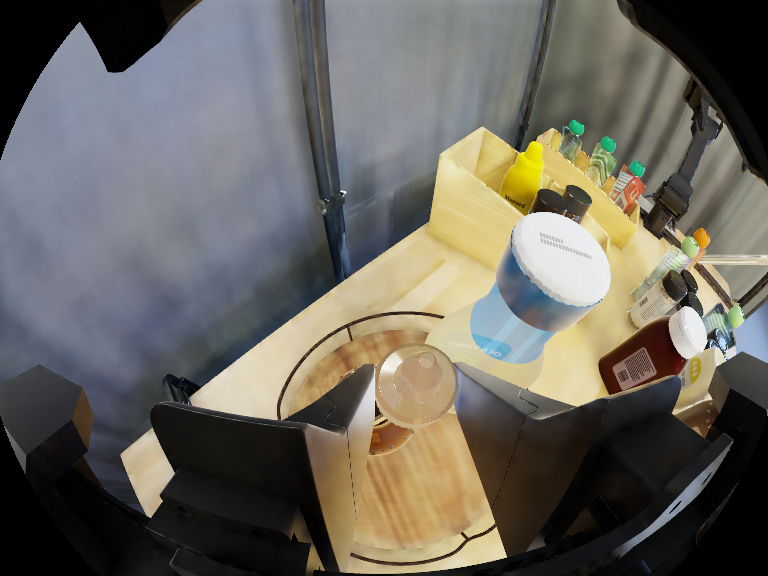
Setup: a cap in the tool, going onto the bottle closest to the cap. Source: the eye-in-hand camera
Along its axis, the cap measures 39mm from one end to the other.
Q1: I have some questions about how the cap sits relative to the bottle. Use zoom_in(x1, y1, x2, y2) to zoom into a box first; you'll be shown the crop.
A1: zoom_in(320, 240, 560, 480)
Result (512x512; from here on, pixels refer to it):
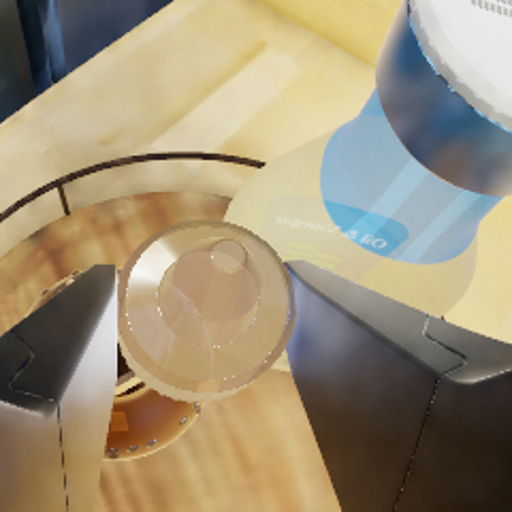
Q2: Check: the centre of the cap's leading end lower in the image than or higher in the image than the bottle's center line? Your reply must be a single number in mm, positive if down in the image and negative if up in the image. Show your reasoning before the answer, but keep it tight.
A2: Leading end at (197, 323), bottle at (105, 325)
Gap along the axis ≈ 3.9 mm
Pushed straight on, it lands at (195, 327)
Its miss has a component of 2.9 px down in the image
Scale that way ≈ 4.96 px/mm
Offset = 2.9 / 4.96 = 0.6 mm
So: 0.6
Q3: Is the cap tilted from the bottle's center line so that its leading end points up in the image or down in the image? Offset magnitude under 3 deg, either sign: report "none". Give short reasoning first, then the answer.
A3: Leading end at (197, 323)
30 mm back along its center line: (219, 275)
If it were straight, that would be at (218, 274)
The difference has a component of 0.9 px down in the image
At about 6.7 px/mm, that's 0.9 / 6.7 = 0.1 mm
Its back end leans asin(0.1 / 30) = 0° that way
So: none
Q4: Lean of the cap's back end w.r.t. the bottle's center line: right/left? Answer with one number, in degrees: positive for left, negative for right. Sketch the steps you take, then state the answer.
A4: Leading end at (197, 323)
30 mm back along its center line: (219, 275)
If it were straight, that would be at (218, 274)
The difference has a component of 0.9 px right
At about 7.04 px/mm, that's 0.9 / 7.04 = 0.1 mm
Its back end leans asin(0.1 / 30) = 0° that way
So: 0
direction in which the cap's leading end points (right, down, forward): [-0.01, 0.56, 0.83]
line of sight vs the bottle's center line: 13 deg
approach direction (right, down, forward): [0.00, 0.56, 0.83]
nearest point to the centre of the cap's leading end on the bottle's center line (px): (104, 320)
